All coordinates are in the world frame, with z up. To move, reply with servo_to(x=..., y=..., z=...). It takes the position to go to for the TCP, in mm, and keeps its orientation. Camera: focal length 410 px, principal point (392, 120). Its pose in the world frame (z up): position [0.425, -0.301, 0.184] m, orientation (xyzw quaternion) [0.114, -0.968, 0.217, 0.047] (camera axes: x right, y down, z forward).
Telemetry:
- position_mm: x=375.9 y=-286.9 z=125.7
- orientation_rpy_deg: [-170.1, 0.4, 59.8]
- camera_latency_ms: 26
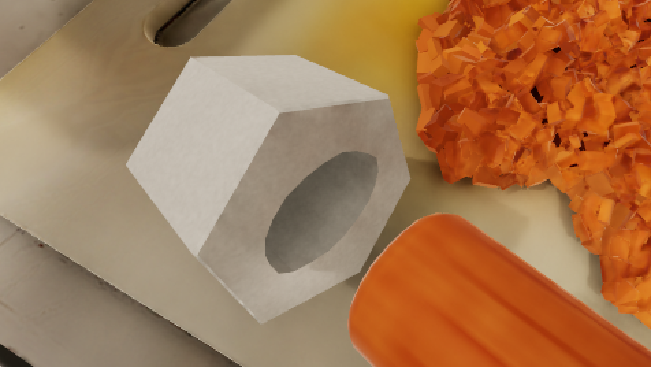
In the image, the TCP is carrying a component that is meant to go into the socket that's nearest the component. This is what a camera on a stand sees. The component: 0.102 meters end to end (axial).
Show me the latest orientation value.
[-170.1, 0.4, 59.8]
